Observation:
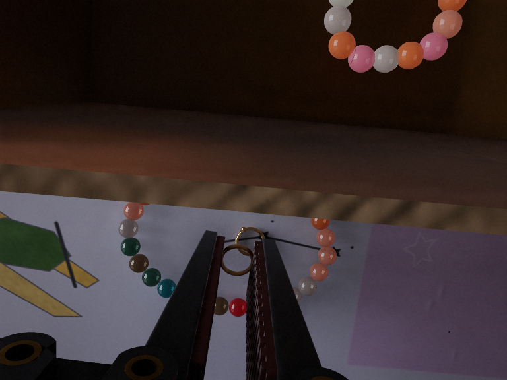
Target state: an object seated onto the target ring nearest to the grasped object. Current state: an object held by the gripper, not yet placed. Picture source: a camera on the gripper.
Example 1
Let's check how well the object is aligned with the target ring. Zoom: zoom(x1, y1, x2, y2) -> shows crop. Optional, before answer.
zoom(190, 200, 290, 300)
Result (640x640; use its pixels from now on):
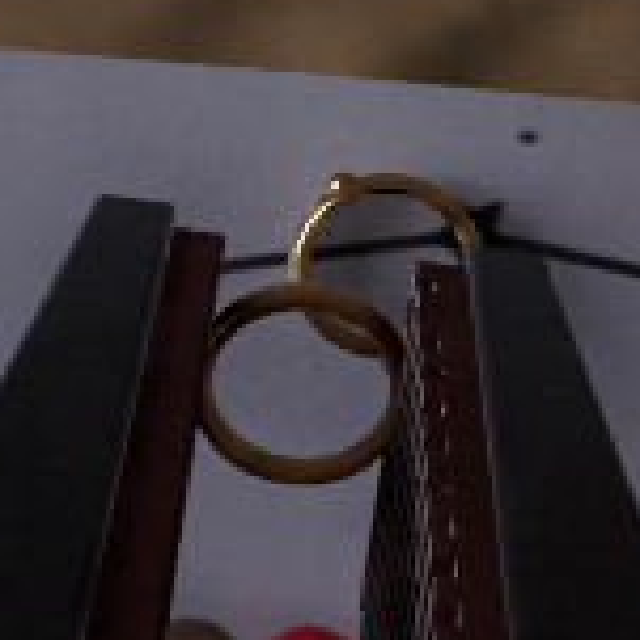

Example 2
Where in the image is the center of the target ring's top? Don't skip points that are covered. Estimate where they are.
(383, 266)

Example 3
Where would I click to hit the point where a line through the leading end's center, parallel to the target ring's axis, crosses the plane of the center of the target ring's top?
(316, 264)

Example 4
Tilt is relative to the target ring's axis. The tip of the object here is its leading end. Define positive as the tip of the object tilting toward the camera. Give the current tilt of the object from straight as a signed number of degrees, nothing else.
7

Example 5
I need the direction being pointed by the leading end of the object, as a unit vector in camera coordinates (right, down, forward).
[0.00, -0.33, 0.94]

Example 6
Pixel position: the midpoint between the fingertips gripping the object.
(293, 428)

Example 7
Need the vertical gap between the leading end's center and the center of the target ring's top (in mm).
18 mm

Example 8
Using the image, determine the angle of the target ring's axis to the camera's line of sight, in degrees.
20°

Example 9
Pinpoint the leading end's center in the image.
(308, 373)

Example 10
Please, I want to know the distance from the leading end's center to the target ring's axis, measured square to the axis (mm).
4 mm

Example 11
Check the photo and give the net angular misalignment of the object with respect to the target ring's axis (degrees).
7°
